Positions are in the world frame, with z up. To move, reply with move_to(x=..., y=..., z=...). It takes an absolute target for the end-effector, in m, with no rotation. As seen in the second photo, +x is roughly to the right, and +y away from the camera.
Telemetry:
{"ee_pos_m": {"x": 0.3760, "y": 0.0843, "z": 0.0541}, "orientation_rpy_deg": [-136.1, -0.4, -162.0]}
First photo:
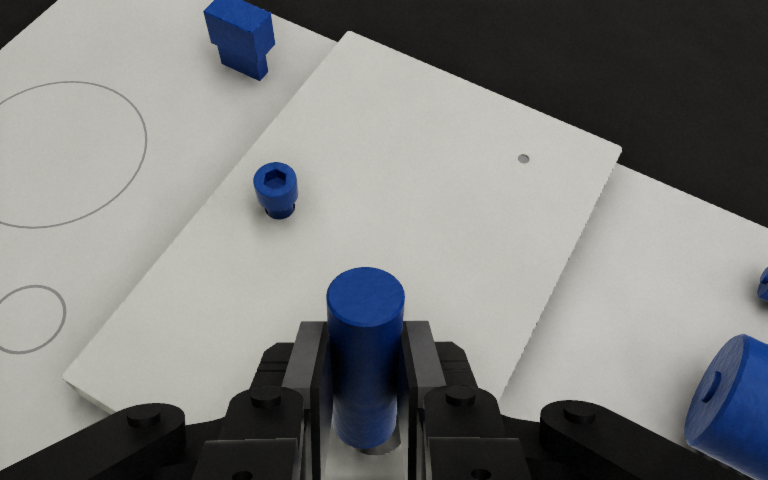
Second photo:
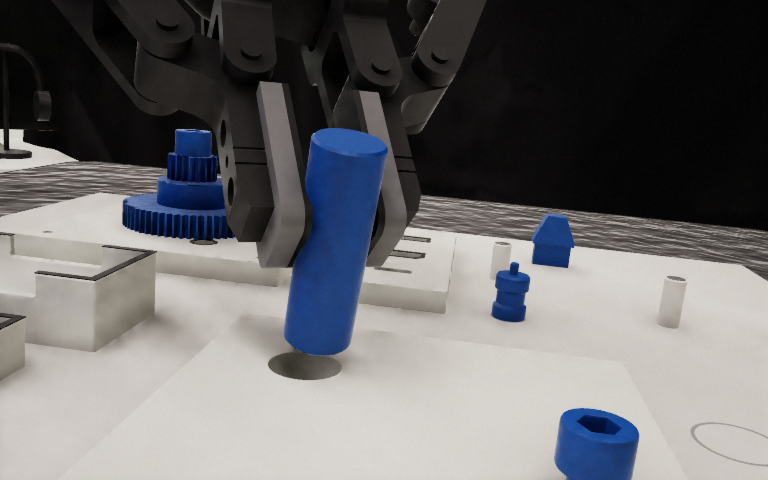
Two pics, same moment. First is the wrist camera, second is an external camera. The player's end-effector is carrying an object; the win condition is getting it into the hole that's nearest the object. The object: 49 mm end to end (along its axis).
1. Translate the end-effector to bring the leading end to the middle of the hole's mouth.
move_to(x=0.3737, y=0.0820, z=0.0481)
